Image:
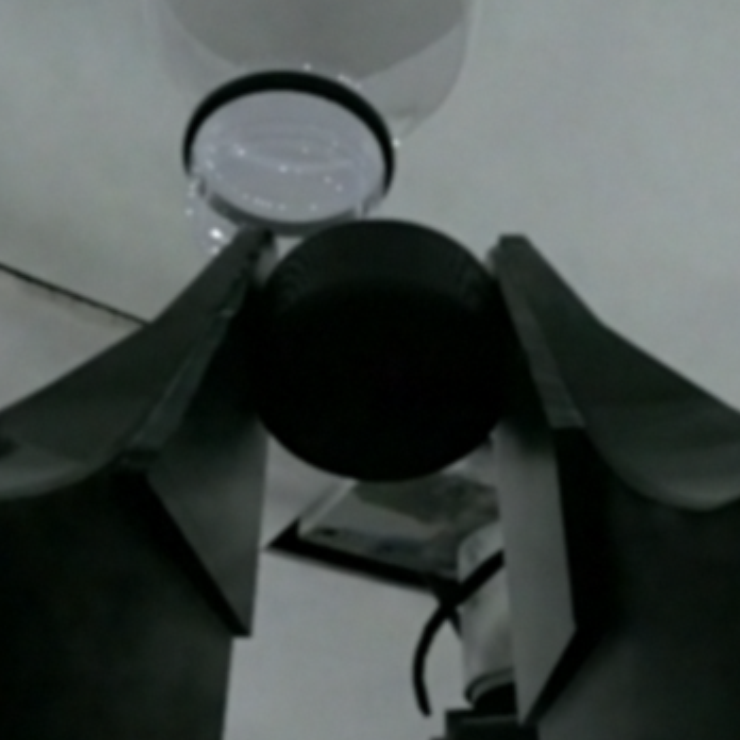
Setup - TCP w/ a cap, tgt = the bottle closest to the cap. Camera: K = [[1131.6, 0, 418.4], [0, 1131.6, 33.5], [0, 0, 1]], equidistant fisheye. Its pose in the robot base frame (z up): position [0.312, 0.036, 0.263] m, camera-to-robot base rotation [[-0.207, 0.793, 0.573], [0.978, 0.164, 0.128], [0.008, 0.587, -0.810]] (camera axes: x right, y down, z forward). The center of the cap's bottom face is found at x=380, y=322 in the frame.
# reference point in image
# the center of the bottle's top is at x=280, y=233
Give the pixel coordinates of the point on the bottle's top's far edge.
x=278, y=293

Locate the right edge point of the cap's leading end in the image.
x=502, y=329

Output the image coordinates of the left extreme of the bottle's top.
x=188, y=225

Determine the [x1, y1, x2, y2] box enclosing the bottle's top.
[189, 165, 371, 293]

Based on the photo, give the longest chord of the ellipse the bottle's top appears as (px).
183

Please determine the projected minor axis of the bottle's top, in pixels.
126

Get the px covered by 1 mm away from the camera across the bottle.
5.1

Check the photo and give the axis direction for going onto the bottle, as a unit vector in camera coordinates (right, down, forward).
[-0.01, -0.59, 0.81]

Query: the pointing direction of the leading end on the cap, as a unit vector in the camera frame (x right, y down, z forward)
[-0.01, -0.36, 0.93]

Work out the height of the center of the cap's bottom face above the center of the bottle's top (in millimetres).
16.6

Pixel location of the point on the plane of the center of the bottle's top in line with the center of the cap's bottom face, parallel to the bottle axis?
x=382, y=225

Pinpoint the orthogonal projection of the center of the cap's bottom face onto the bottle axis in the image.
x=269, y=329

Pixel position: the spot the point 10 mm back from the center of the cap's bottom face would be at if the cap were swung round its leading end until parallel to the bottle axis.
x=379, y=387

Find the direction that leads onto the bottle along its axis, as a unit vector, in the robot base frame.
[0.00, 0.00, -1.00]

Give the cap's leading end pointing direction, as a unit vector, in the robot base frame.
[0.26, 0.05, -0.97]

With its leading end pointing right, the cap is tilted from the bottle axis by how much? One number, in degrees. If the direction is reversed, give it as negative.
+1

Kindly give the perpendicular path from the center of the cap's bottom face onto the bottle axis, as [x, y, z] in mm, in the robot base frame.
[4.4, -13.2, 0.0]

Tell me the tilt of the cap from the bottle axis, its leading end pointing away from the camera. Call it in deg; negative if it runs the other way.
+15

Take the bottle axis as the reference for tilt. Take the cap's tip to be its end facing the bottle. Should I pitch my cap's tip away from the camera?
No.

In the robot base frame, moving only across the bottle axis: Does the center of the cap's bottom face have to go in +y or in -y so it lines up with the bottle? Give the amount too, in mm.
13.2 mm -y

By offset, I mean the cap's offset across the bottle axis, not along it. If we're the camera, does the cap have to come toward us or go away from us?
away from us

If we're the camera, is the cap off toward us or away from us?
toward us
